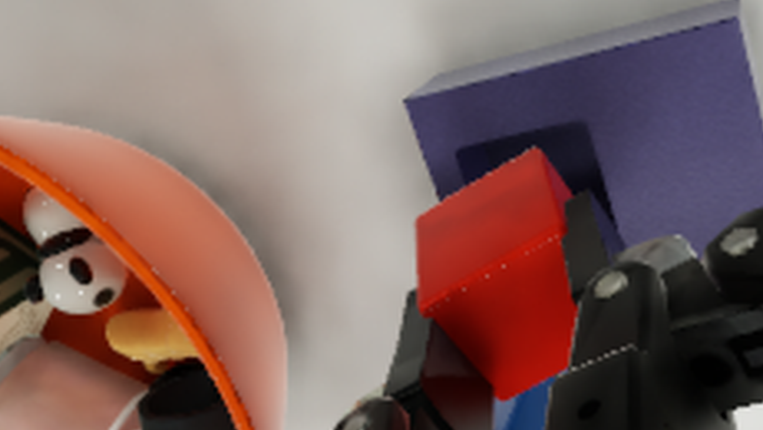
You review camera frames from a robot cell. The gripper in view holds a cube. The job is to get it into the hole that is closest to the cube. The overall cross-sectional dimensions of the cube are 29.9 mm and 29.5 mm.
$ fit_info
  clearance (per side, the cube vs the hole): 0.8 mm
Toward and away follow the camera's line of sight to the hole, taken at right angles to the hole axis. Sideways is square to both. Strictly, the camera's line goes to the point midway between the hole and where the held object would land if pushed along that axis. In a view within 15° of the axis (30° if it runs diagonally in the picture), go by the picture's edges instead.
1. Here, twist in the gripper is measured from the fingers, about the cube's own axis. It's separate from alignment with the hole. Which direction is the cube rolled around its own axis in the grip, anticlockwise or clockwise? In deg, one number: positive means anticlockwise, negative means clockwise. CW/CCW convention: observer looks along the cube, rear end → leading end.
1

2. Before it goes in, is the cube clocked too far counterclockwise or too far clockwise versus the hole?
counterclockwise

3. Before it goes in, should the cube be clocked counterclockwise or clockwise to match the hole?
clockwise

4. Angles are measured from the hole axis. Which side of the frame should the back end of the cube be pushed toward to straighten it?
Left

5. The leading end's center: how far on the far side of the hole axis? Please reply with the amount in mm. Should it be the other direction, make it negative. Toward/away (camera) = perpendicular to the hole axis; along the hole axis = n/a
1.1

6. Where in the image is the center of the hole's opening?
x=538, y=197

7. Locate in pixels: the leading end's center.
x=511, y=230

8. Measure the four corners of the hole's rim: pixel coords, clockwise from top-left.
x=452, y=148, x=585, y=118, x=623, y=247, x=495, y=270

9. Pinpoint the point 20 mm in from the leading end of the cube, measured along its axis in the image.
x=522, y=289

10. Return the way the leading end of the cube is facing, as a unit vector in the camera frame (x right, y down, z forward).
[-0.14, -0.49, 0.86]

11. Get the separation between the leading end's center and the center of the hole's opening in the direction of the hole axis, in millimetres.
16.9

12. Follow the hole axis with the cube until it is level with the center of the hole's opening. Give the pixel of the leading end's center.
x=530, y=198

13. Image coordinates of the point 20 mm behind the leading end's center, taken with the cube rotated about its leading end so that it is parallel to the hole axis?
x=483, y=275
